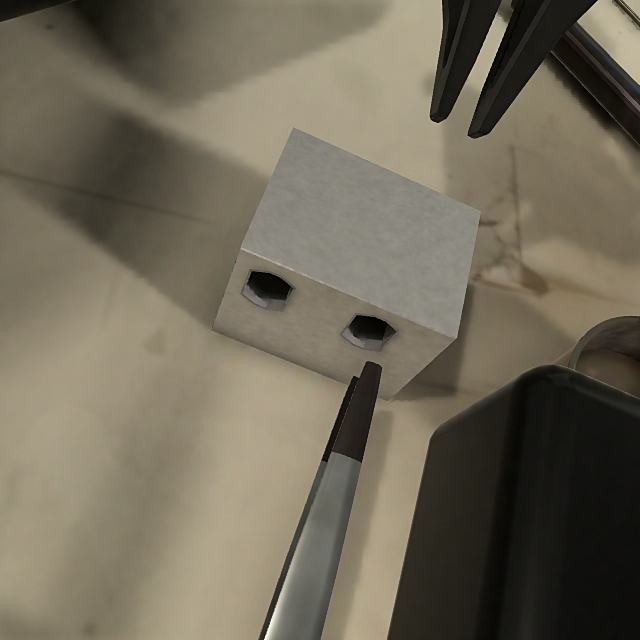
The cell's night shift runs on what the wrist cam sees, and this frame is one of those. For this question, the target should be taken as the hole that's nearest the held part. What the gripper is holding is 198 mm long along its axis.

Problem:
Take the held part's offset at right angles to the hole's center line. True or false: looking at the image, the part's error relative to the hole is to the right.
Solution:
True
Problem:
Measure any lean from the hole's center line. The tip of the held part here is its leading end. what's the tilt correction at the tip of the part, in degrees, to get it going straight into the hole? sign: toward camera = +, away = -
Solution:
-3.4°
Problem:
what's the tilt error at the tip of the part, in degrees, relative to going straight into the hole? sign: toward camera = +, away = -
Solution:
+3.4°
